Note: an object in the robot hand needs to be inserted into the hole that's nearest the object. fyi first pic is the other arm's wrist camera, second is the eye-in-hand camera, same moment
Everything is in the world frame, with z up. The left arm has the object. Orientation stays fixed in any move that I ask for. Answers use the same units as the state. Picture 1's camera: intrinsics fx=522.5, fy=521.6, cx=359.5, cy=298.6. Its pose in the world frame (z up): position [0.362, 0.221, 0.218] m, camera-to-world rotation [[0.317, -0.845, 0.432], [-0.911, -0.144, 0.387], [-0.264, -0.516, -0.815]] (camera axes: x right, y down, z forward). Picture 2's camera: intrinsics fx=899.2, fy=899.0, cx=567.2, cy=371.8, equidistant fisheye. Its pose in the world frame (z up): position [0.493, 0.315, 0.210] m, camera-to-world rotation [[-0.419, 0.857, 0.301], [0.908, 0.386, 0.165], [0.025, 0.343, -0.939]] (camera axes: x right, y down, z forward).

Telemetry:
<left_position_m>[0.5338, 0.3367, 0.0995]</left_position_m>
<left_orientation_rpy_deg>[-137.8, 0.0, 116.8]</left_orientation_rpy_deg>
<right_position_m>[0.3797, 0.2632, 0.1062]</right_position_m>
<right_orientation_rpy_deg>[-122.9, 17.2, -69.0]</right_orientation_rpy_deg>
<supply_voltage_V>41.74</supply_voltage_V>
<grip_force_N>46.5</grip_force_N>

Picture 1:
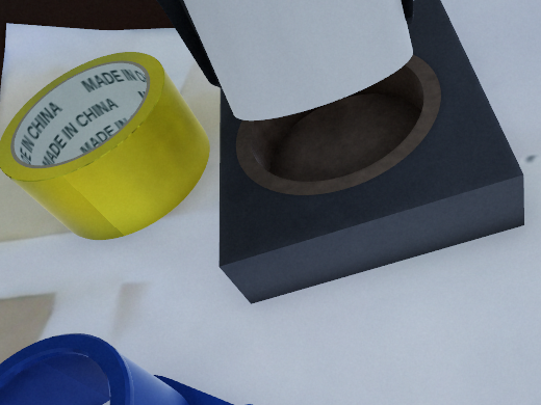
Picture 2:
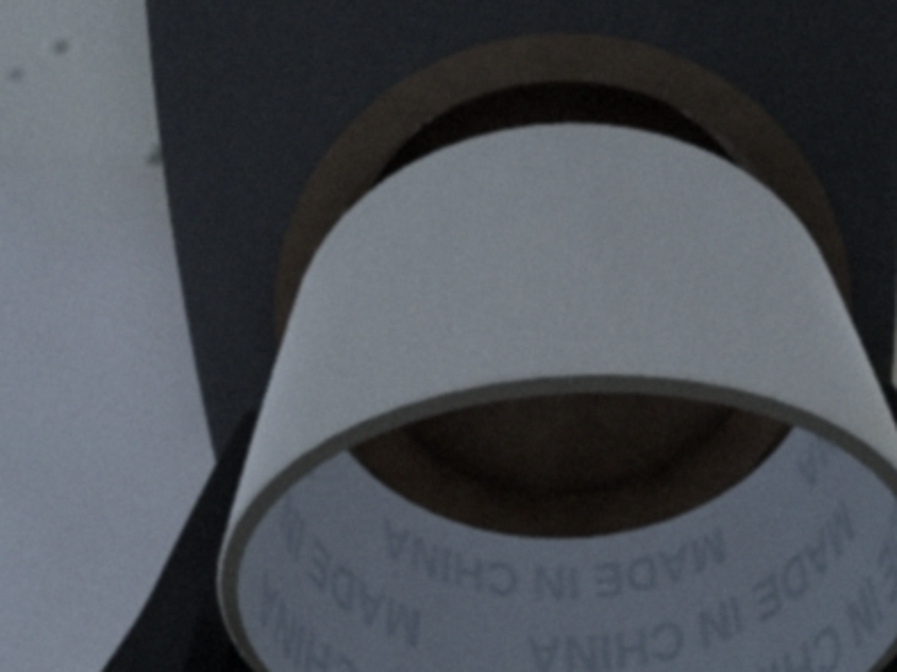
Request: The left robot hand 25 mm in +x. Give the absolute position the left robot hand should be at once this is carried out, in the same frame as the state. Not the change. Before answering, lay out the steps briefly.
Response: Now at [0.5338, 0.3367, 0.0995]
Move by [0.0250, 0.0000, 0.0000]
x: 0.5338 + 0.0250 = 0.5588
y: 0.3367 + 0.0000 = 0.3367
z: 0.0995 + 0.0000 = 0.0995
Answer: [0.5588, 0.3367, 0.0995]
